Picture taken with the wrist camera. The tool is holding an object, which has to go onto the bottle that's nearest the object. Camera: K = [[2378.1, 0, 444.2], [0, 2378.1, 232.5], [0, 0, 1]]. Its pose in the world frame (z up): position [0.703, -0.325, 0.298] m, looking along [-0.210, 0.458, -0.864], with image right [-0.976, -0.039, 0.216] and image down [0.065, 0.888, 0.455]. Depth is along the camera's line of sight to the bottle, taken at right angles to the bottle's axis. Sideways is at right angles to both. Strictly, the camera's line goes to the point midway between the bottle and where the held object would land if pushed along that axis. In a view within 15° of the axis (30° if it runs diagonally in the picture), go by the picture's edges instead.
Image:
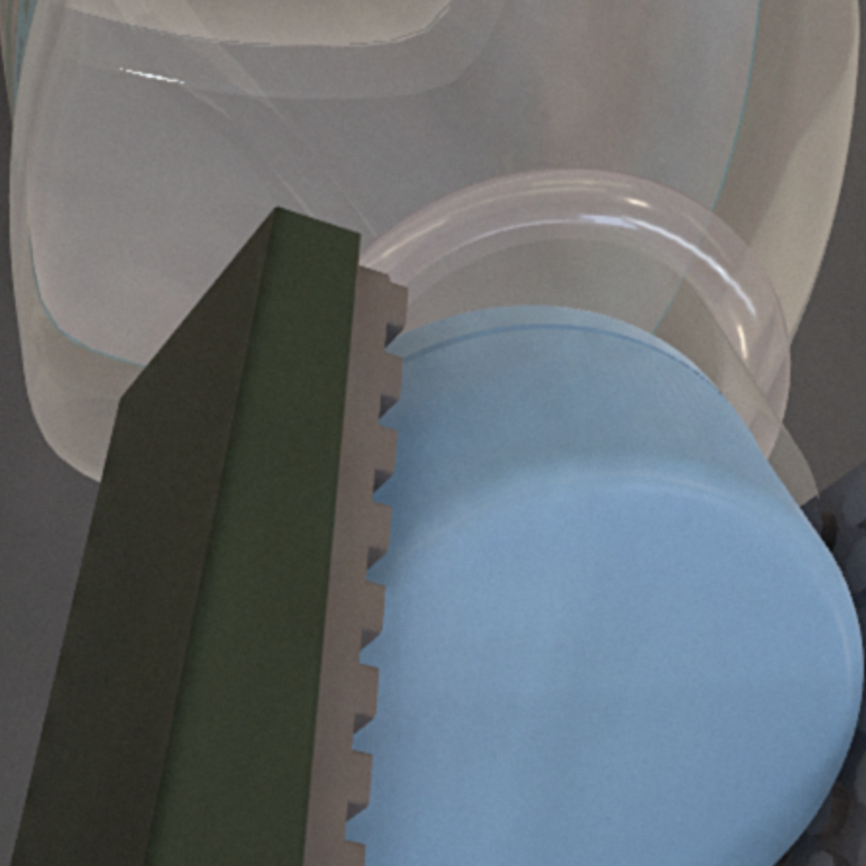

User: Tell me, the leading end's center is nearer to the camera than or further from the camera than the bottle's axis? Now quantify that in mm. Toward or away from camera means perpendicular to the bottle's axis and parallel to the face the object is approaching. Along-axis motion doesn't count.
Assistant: Nearer, 2.8 mm

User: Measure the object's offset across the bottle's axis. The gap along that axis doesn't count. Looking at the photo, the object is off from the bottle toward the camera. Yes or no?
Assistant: Yes

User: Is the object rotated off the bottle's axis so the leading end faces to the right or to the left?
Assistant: Left

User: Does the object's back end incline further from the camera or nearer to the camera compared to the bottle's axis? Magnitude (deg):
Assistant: Nearer, 4 degrees

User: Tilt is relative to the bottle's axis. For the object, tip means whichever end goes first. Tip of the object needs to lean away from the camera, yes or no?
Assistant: No

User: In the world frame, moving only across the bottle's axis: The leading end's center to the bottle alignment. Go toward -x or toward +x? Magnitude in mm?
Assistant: -x, 6.4 mm

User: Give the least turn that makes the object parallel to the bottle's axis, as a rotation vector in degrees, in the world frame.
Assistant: [-5, 0, 0]

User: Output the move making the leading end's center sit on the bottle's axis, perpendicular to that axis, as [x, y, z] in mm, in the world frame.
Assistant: [-6.4, 0.3, 0.0]

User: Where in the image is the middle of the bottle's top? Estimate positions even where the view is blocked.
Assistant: [543, 412]

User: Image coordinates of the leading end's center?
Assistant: [499, 548]

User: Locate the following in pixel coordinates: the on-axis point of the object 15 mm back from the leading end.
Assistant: [568, 691]

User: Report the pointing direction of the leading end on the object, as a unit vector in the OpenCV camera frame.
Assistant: [-0.22, -0.38, 0.90]

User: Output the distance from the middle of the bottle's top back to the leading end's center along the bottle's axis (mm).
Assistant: 14.7 mm

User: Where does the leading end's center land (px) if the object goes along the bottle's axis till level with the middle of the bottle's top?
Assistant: [445, 416]
